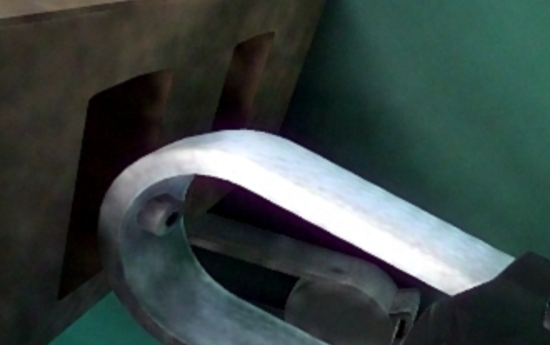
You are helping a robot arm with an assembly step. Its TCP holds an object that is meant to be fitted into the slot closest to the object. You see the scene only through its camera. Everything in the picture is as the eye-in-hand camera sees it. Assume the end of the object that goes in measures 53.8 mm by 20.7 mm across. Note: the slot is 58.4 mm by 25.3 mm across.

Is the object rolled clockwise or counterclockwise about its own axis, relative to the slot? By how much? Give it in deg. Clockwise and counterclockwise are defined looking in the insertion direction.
6° clockwise

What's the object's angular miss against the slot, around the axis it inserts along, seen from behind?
6 degrees clockwise

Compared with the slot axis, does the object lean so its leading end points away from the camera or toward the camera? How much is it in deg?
4° away

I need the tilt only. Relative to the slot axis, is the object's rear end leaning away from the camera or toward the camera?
toward

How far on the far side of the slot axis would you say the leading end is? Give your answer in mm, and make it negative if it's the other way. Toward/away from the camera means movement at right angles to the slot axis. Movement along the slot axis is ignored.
-2
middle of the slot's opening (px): (115, 185)
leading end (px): (130, 191)
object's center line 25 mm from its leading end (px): (227, 242)
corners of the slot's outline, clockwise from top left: (89, 92), (175, 62), (132, 246), (55, 306)
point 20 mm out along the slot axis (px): (196, 223)
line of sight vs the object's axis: 63°
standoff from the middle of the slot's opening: 4 mm
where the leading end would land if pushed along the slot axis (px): (112, 183)
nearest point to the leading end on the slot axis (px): (133, 193)
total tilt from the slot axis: 5°
